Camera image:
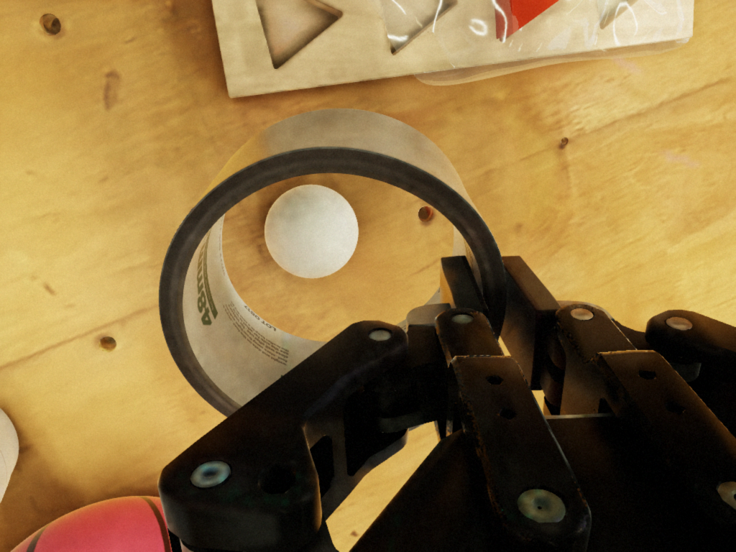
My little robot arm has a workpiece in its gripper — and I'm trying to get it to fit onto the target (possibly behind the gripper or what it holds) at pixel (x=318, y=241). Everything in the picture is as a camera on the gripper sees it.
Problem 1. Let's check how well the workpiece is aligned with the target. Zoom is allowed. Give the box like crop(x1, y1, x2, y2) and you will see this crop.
crop(110, 10, 520, 420)
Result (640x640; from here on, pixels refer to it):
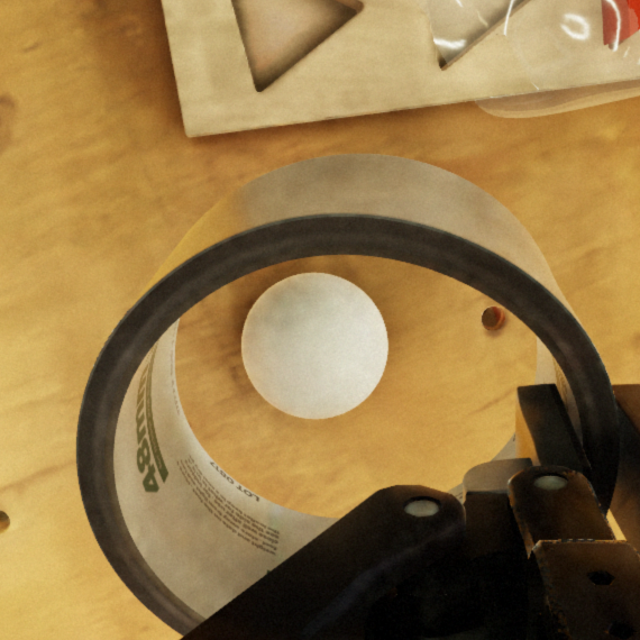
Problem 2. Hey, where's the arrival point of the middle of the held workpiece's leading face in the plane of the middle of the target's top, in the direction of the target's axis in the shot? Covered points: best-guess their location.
(328, 334)
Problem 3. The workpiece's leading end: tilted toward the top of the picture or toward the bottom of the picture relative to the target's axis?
up
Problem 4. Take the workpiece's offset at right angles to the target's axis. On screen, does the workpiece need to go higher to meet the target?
No
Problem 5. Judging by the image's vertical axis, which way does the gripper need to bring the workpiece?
Down
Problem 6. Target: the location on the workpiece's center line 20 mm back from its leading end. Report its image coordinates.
(349, 403)
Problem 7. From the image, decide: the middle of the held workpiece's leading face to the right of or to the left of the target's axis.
right
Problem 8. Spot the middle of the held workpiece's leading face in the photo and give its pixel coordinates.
(353, 363)
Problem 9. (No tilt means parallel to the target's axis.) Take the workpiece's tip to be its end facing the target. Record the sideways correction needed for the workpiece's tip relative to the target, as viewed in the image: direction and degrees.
Left, 12°
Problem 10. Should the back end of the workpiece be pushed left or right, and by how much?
Right, 12°
